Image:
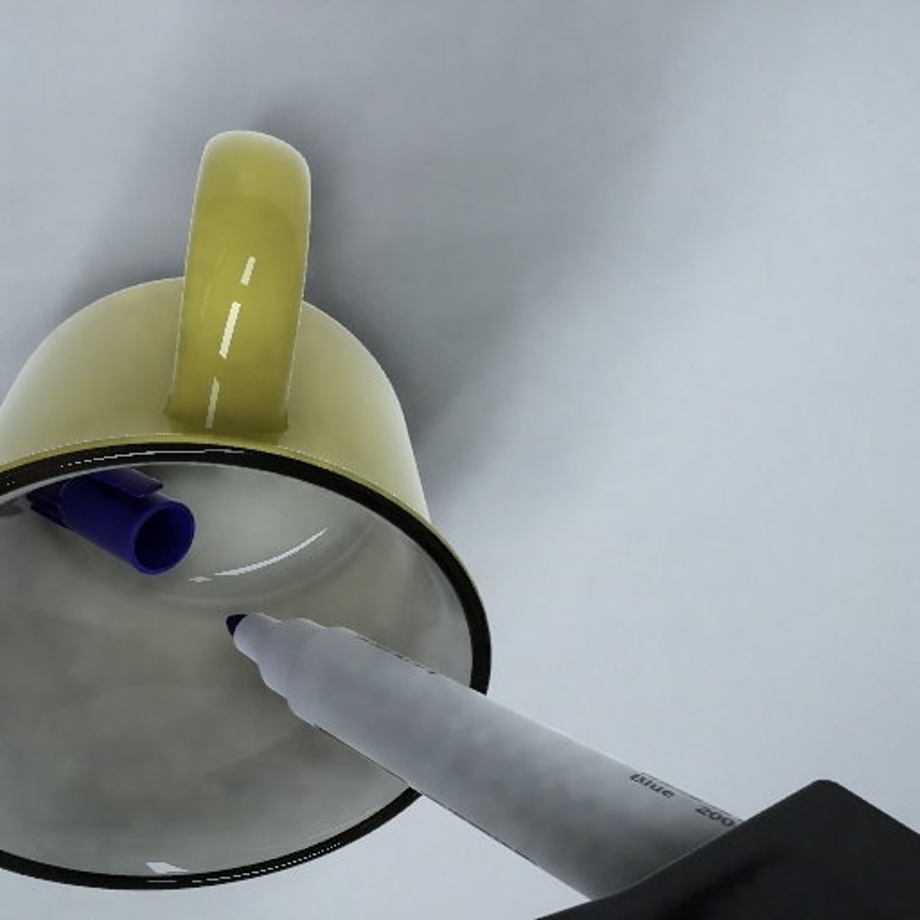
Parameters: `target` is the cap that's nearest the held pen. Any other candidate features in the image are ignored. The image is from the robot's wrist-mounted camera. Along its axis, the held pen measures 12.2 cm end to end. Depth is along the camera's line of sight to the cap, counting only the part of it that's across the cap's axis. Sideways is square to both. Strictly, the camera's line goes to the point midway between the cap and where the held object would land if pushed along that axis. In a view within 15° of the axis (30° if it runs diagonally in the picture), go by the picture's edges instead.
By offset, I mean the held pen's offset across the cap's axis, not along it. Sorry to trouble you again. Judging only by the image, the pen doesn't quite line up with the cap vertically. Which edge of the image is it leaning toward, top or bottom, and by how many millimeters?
Bottom, 7.2 mm
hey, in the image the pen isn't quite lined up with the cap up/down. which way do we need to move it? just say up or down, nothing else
up
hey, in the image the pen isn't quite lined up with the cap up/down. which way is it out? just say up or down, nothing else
down
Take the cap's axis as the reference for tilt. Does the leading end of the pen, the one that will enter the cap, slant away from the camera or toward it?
away
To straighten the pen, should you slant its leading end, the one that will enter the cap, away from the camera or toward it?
toward
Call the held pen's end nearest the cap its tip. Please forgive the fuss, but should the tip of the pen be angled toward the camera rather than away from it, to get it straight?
Yes
